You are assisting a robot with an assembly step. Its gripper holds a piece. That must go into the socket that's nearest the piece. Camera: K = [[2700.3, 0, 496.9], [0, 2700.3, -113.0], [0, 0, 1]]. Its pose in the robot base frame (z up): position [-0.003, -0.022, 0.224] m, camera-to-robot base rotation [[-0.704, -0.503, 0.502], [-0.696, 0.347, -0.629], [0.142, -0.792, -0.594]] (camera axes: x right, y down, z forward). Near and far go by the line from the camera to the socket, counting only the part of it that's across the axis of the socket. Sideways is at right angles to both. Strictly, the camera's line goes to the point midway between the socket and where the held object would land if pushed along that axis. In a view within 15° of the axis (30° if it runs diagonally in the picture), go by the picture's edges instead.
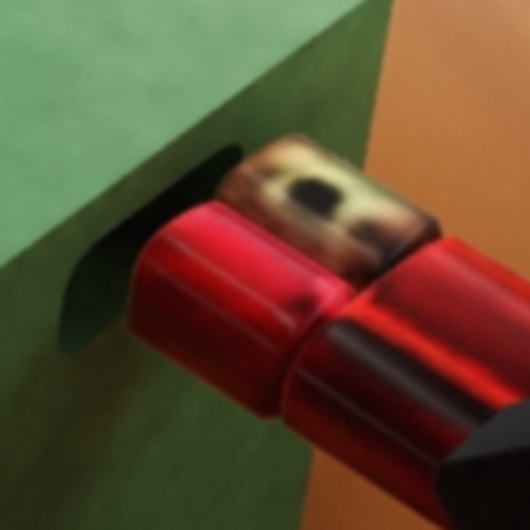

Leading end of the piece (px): (204, 219)
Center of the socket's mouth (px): (153, 245)
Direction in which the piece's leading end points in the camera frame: [-0.81, -0.44, 0.39]
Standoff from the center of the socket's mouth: 2 mm
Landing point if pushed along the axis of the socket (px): (182, 206)
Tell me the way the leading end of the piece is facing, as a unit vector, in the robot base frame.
[0.99, 0.17, 0.00]
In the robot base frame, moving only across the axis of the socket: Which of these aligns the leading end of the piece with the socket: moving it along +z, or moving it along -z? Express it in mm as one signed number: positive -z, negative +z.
2
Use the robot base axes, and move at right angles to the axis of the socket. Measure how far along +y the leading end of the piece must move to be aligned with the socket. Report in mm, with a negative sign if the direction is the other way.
3
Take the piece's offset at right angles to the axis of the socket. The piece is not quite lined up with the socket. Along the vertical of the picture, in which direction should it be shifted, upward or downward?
Downward
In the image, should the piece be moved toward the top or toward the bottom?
Bottom
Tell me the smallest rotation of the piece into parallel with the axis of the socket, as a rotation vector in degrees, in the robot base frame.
[0, 0, 1]
